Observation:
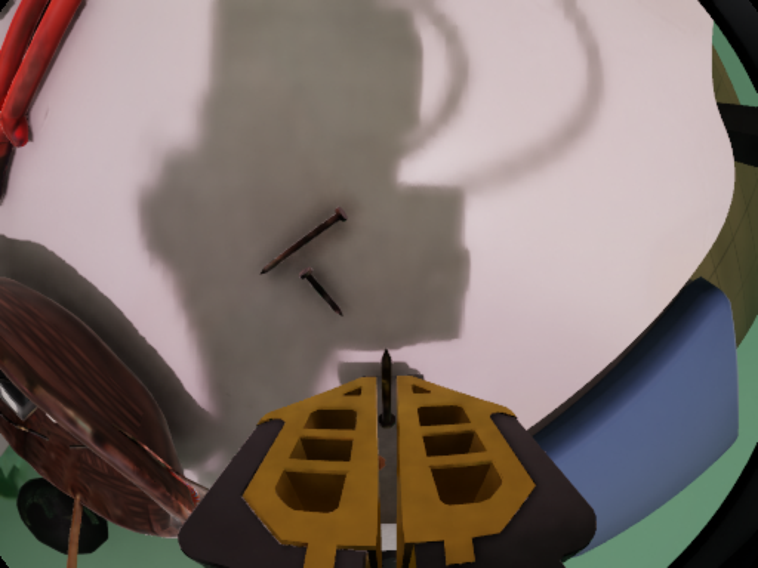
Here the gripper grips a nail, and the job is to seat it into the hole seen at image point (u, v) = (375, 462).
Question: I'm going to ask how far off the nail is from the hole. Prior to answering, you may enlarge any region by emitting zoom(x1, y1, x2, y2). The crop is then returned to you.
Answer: zoom(310, 310, 490, 490)
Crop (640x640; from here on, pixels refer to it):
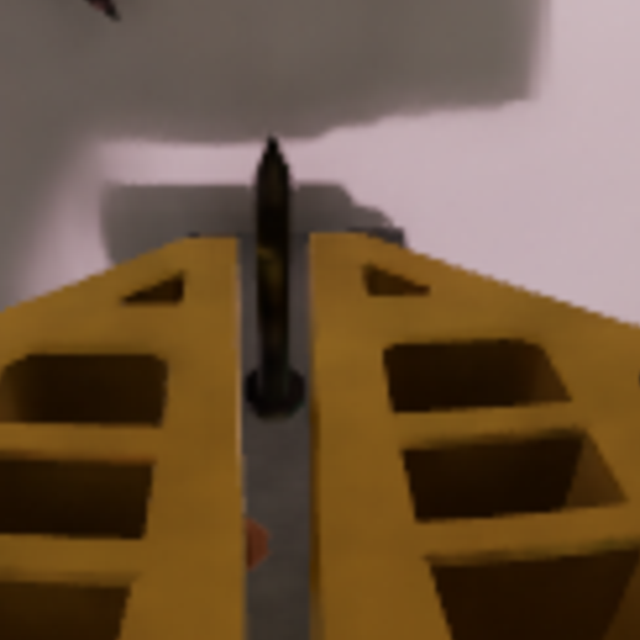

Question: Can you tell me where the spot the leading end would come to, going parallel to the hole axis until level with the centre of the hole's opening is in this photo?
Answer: (275, 516)

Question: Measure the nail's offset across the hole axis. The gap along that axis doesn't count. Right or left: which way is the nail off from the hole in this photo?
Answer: It's off to the right.

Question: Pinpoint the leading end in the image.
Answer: (274, 396)

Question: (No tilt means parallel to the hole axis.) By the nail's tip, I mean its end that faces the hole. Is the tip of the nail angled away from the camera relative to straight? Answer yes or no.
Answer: yes

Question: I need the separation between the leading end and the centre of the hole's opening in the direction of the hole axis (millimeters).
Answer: 20.9 mm

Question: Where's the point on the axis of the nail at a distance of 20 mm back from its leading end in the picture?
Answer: (273, 264)

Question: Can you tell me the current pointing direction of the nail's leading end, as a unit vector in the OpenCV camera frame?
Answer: [0.02, 0.84, 0.54]

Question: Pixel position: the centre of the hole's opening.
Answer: (235, 543)

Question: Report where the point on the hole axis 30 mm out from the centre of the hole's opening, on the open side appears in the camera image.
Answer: (225, 361)

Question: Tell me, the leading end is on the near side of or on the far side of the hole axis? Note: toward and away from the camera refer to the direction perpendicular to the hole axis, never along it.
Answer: Far side

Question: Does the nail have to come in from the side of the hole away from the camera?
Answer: Yes
